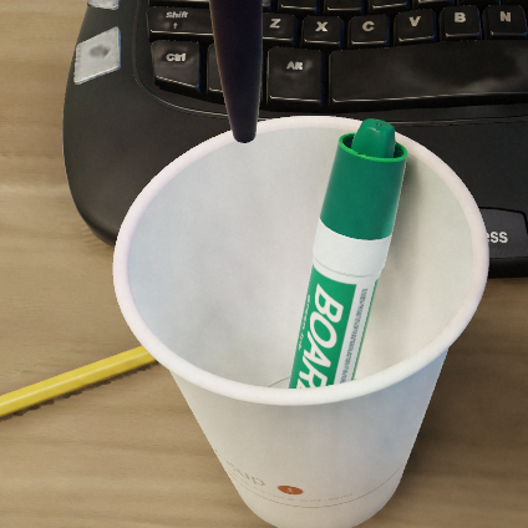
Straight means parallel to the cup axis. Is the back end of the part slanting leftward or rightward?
It slants rightward.

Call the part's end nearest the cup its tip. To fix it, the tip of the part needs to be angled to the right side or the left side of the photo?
It needs to be angled to the right side.

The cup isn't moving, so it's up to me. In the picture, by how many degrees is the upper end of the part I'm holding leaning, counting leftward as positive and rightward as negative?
-3.2°

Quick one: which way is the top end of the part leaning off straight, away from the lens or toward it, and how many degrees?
Toward the lens, 6.9°

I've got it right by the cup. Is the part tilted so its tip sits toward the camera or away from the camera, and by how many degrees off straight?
Tip away from the camera, 6.9°

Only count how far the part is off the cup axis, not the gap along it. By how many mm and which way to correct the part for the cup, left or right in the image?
9.9 mm right

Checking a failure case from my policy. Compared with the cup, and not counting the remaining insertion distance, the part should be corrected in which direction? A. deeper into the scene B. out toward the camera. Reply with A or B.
B
